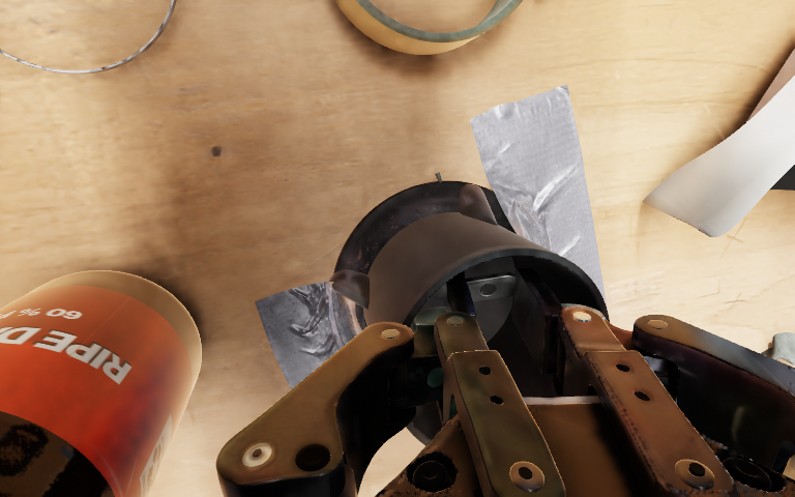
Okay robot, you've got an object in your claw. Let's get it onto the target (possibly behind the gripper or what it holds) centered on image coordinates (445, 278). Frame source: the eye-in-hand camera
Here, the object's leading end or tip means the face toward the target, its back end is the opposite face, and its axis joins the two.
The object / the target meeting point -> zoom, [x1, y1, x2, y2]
[400, 210, 540, 350]
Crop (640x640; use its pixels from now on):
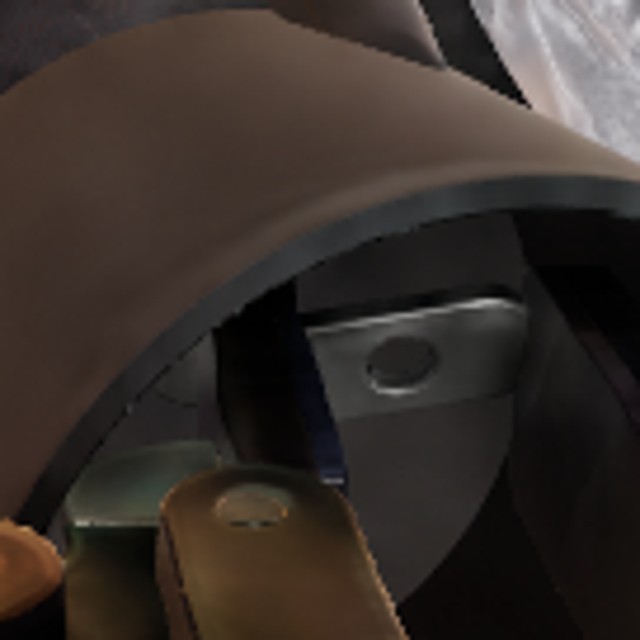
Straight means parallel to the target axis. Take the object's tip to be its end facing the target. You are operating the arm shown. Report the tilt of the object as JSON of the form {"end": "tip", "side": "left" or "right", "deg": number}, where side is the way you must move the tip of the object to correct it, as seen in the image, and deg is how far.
{"end": "tip", "side": "left", "deg": 11.7}
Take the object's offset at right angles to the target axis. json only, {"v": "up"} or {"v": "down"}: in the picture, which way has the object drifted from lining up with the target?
{"v": "up"}
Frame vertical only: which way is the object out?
Toward the top
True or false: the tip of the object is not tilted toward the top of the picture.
False
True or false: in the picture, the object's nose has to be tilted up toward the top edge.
False
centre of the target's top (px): [210, 313]
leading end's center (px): [395, 345]
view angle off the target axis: 25.7°
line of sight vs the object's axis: 34.6°
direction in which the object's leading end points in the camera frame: [0.00, -0.47, 0.88]
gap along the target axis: 34 mm
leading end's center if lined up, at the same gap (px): [333, 436]
